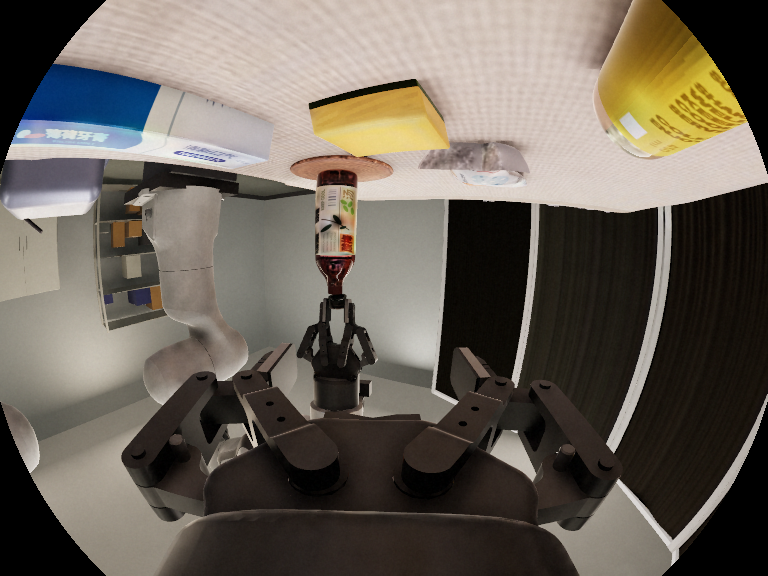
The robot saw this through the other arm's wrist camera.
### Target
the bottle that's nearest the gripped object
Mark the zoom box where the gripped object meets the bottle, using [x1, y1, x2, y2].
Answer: [300, 260, 400, 360]
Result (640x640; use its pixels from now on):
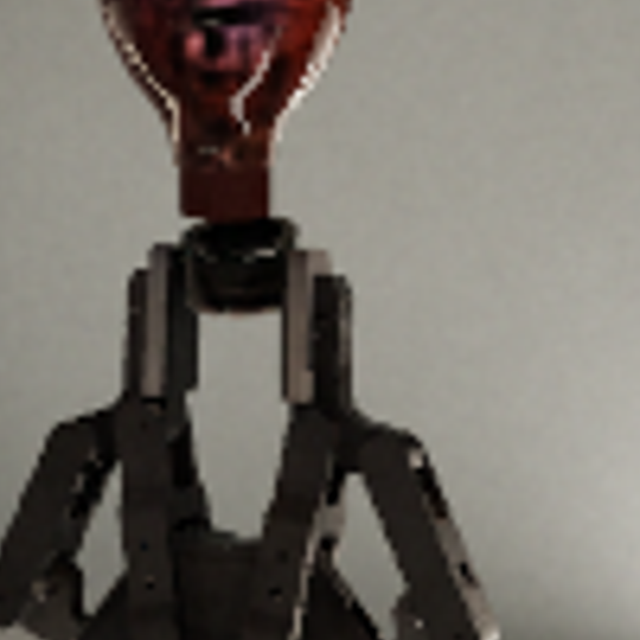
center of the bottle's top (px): (224, 212)
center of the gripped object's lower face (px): (239, 233)
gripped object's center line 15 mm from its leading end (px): (244, 289)
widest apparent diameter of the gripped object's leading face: 118 px
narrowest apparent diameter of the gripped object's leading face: 37 px
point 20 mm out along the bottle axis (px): (225, 291)
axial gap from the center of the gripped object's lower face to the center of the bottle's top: 7 mm
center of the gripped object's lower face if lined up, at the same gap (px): (224, 239)
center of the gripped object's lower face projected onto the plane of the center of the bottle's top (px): (239, 206)
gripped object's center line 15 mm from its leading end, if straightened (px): (239, 291)
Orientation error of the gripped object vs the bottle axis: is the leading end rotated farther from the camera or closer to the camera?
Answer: closer
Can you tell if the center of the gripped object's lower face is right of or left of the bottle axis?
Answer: right
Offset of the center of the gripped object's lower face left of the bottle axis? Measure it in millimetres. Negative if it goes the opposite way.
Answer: -4
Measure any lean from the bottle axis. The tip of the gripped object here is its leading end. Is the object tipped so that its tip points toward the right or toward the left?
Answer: Its tip points toward the left.
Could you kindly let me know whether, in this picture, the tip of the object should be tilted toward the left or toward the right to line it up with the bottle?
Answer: The tip should be tilted toward the right.
